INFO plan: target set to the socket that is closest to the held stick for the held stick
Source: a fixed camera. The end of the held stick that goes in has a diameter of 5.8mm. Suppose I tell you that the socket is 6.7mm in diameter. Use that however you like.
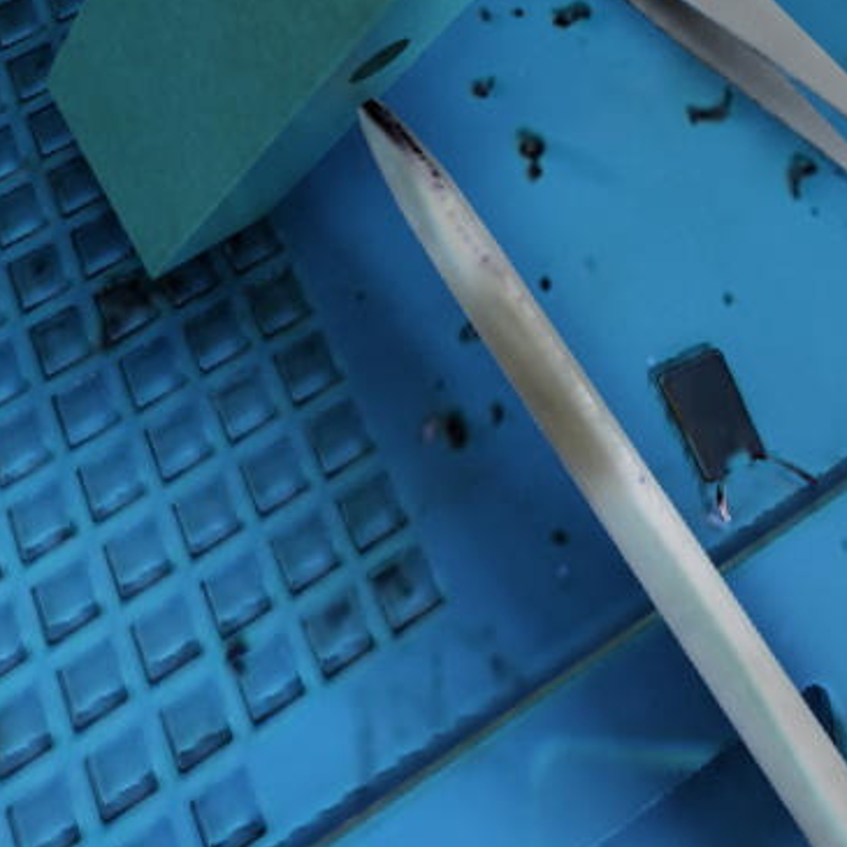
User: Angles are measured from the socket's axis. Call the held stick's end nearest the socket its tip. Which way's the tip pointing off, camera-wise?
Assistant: Toward the camera.
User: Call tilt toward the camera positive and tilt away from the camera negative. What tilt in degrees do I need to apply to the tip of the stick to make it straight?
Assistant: -7°
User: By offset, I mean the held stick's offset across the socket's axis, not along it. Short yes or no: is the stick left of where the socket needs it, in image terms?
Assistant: Yes
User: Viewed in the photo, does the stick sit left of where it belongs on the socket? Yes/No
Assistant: Yes
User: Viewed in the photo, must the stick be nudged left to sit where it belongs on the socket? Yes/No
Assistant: No
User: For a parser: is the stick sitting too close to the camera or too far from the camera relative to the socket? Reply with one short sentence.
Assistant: It is too far from the camera.
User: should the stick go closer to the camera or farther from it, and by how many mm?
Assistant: closer to the camera, 8.7 mm
